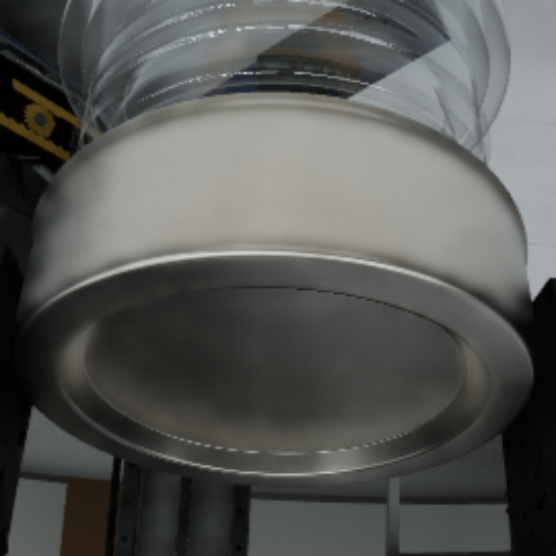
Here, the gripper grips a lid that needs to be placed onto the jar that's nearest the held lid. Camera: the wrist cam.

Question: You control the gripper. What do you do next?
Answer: Swing the lid's back end 10 deg further from the camera, pivoting on its leading end. Move the lid 6 mm nearer to the camera. Then slide it straight on.
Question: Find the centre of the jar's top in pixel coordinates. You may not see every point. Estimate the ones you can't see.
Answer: (279, 209)
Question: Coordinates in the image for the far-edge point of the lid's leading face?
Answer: (273, 390)
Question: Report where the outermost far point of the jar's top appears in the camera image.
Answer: (275, 292)
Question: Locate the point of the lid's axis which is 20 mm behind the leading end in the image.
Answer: (273, 406)
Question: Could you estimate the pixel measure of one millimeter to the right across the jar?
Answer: 6.8
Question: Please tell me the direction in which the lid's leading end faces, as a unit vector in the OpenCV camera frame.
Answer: [0.05, -0.83, 0.55]
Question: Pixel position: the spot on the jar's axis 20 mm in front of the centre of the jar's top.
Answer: (273, 338)
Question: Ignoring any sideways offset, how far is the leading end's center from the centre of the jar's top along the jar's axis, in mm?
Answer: 9 mm
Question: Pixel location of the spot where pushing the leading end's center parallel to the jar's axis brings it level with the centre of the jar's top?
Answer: (280, 229)
